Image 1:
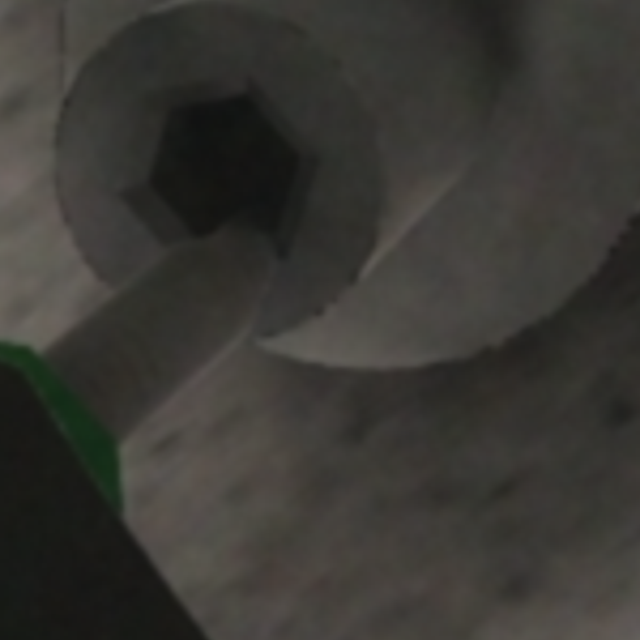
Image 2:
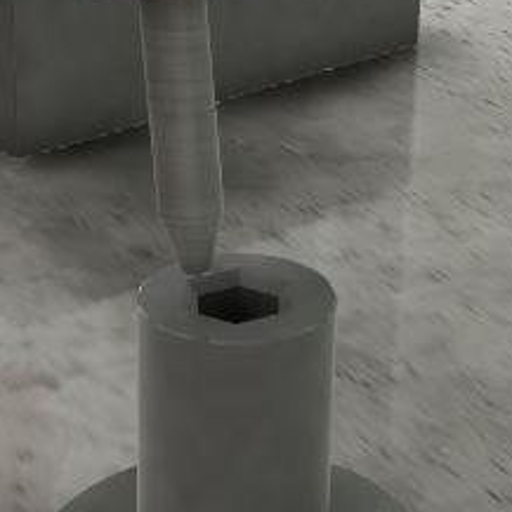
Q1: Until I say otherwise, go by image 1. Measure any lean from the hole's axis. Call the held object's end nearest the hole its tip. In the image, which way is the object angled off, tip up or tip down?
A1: Tip up
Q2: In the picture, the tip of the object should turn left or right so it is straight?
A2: left
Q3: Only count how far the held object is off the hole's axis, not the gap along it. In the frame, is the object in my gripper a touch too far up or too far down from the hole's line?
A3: down
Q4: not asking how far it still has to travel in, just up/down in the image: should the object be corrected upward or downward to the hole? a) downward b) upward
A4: b
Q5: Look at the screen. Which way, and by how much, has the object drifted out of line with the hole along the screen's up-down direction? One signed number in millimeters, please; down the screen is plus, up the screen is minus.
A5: +3.5 mm
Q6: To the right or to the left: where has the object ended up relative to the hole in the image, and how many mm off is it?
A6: To the right, 3.8 mm
